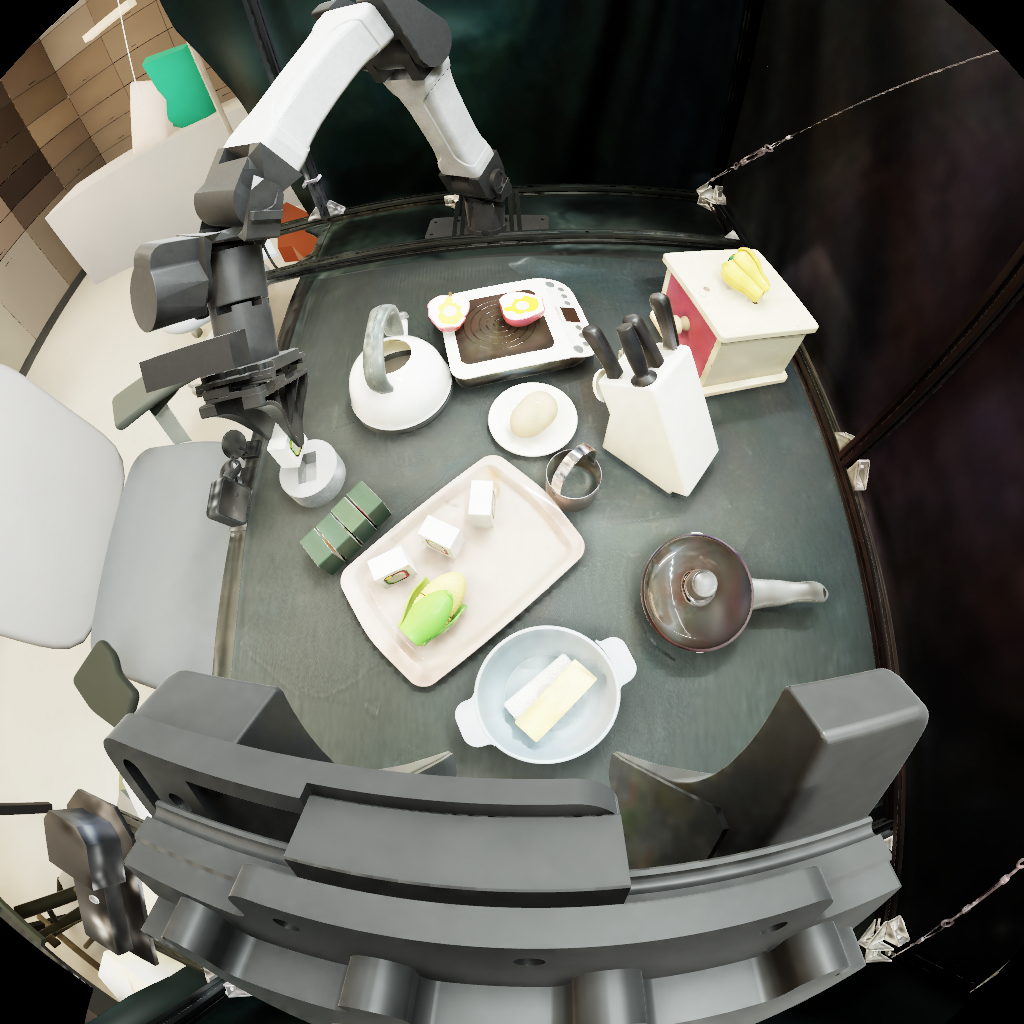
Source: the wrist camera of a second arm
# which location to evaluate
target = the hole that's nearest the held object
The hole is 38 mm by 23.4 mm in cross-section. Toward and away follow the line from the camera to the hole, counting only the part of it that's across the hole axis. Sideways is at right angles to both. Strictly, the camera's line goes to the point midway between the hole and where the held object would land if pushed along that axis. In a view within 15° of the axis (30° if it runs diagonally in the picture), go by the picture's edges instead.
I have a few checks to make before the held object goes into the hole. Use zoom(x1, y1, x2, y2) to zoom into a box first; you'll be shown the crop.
zoom(240, 420, 340, 520)
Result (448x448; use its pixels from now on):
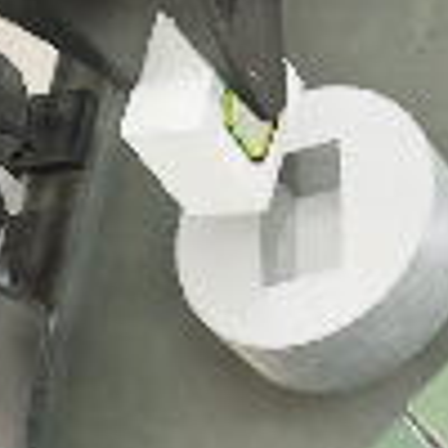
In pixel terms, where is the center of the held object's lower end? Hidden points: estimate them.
(247, 149)
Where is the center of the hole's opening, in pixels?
(300, 212)
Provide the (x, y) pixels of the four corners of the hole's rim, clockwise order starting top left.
(259, 160), (340, 137), (343, 266), (260, 289)
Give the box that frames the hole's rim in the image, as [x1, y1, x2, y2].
[259, 137, 343, 289]
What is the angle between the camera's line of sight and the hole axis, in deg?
39°
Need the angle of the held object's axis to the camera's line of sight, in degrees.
44°
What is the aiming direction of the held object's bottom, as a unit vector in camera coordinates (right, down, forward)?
[0.05, 0.44, 0.90]
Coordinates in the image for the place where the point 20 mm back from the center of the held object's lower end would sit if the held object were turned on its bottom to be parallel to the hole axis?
(209, 107)
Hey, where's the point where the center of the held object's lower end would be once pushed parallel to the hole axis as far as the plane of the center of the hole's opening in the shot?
(300, 210)
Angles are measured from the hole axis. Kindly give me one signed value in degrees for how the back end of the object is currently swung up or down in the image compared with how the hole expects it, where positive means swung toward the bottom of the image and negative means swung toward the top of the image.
-3°
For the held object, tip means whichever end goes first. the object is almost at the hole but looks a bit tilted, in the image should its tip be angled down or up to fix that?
its tip should be angled up.
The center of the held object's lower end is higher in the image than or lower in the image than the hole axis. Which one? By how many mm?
0 mm
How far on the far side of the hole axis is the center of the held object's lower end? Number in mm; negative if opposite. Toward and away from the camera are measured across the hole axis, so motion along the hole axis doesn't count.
0
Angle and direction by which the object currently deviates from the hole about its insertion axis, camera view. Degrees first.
14° clockwise
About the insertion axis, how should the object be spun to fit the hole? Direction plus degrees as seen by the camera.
CCW 14°
